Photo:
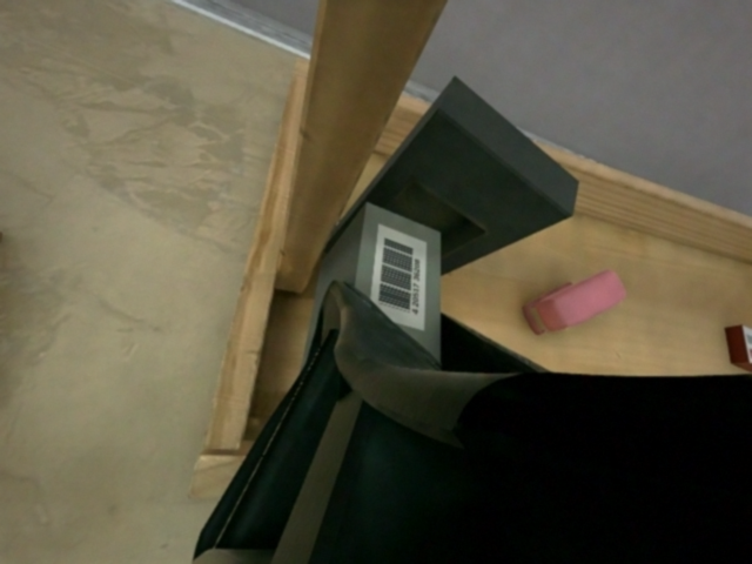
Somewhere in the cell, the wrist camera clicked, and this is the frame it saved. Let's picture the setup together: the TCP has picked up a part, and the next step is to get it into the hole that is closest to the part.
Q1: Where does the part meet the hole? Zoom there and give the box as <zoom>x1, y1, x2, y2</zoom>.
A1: <zoom>270, 30, 570, 330</zoom>
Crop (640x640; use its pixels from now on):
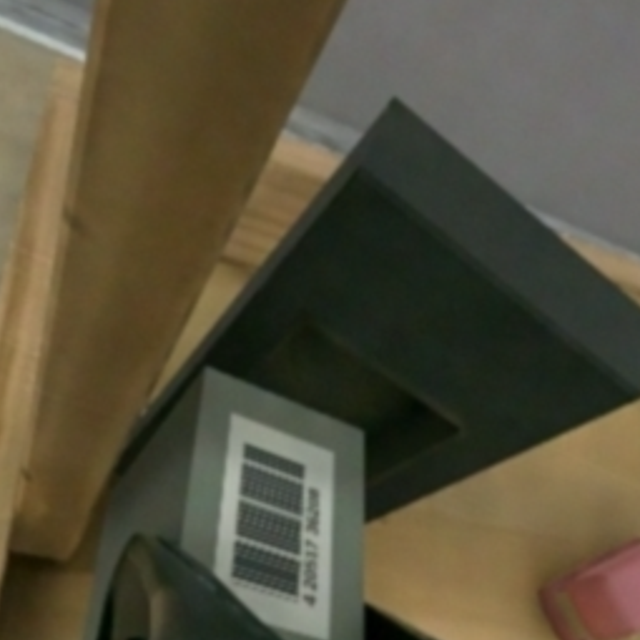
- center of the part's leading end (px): [225, 464]
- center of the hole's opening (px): [311, 430]
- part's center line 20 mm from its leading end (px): [217, 546]
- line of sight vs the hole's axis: 55°
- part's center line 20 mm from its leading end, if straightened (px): [188, 542]
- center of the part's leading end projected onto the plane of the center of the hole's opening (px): [253, 406]
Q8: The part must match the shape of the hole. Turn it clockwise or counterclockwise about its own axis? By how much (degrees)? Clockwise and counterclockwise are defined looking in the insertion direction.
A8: 0°
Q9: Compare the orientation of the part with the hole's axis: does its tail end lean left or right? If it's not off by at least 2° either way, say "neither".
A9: right
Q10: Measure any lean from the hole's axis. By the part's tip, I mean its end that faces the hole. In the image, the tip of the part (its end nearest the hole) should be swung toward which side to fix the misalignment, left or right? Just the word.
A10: right
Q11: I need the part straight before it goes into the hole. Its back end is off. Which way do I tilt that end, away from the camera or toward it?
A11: Away from the camera.
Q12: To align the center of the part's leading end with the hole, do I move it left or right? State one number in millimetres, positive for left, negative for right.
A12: -13.8
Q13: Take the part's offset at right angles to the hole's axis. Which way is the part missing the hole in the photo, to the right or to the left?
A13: It's missing it to the left.
